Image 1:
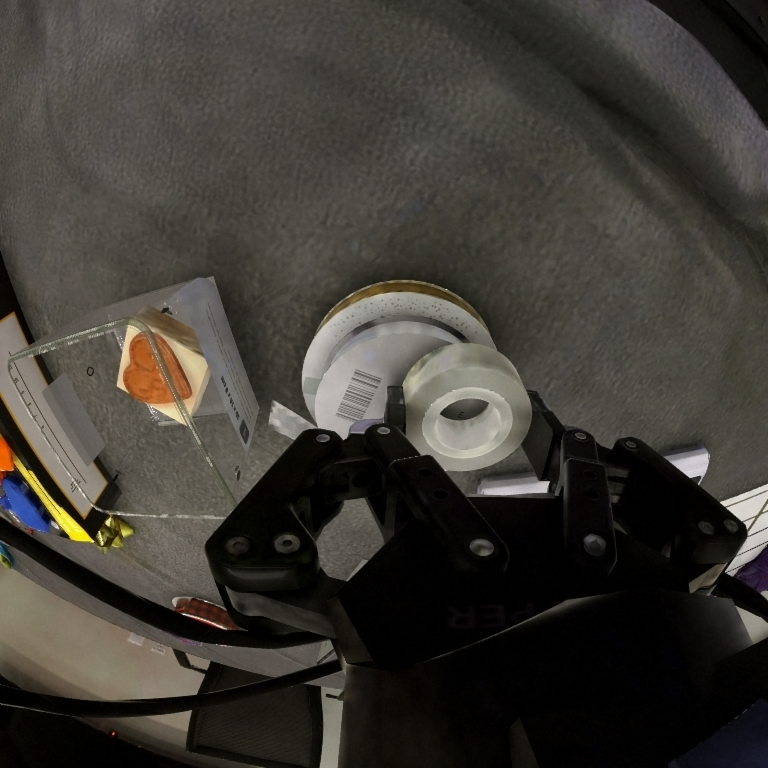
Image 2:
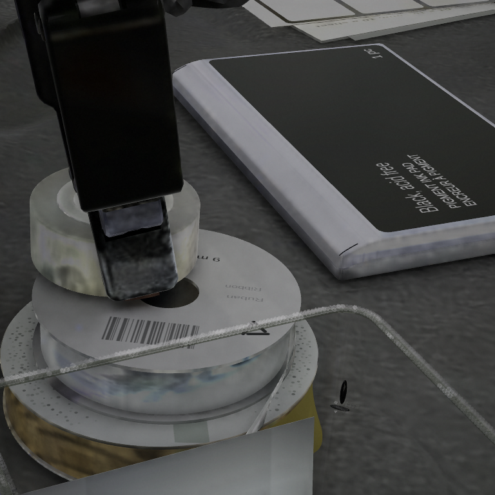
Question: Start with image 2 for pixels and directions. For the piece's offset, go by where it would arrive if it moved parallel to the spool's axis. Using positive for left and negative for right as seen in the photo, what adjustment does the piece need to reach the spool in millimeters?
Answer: -17 mm

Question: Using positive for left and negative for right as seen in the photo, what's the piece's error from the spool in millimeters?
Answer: +17 mm

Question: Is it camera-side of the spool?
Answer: No.

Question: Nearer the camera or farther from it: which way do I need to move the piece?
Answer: Nearer the camera.

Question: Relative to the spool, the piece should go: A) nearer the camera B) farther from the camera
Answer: A
